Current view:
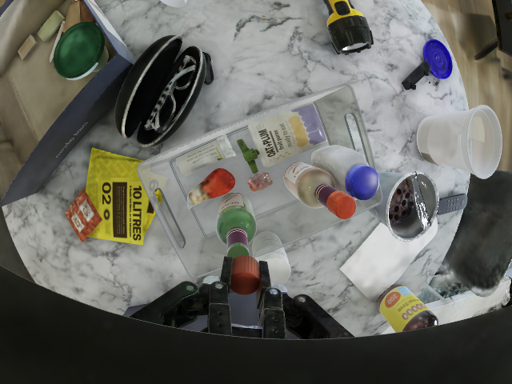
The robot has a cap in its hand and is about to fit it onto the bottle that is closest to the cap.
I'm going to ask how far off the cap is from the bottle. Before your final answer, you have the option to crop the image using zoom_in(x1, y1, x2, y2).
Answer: zoom_in(180, 210, 280, 310)
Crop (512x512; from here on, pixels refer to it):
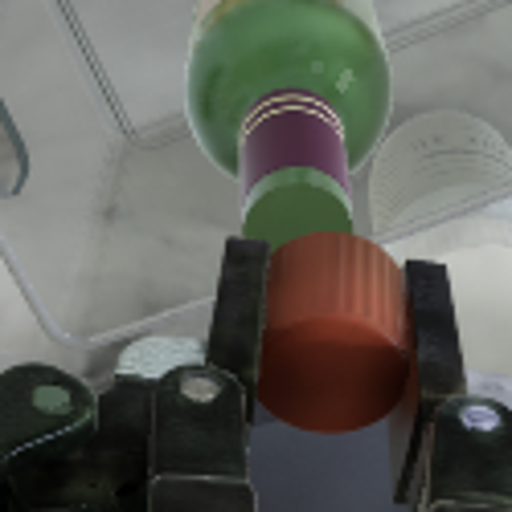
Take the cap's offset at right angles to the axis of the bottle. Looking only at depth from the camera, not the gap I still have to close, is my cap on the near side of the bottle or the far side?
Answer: It's on the near side.
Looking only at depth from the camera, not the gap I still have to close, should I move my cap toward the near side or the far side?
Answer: Toward the far side.
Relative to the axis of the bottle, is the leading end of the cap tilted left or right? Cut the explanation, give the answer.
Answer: Right
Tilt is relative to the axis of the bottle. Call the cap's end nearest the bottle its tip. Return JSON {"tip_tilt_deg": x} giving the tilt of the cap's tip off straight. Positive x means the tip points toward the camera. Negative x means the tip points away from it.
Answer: {"tip_tilt_deg": 7}
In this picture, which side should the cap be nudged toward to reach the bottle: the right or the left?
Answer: It should be nudged toward the left.
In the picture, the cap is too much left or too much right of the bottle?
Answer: Too much right
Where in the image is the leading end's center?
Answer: [330, 292]
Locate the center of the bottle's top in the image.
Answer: [298, 233]
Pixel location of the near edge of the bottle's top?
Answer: [293, 183]
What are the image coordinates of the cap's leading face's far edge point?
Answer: [336, 349]
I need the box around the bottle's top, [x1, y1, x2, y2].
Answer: [242, 183, 353, 281]
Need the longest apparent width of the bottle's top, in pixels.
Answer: 112 px
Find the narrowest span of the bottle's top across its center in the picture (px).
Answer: 97 px
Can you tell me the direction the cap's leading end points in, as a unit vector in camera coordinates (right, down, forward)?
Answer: [-0.03, -0.33, 0.94]
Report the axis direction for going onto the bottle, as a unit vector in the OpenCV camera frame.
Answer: [-0.10, -0.22, 0.97]
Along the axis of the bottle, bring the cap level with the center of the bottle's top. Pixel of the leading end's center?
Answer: [320, 200]
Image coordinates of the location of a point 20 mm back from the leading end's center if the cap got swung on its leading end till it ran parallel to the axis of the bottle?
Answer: [338, 358]
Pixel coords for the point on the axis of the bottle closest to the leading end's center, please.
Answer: [305, 328]
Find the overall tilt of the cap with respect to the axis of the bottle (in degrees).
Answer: 8°
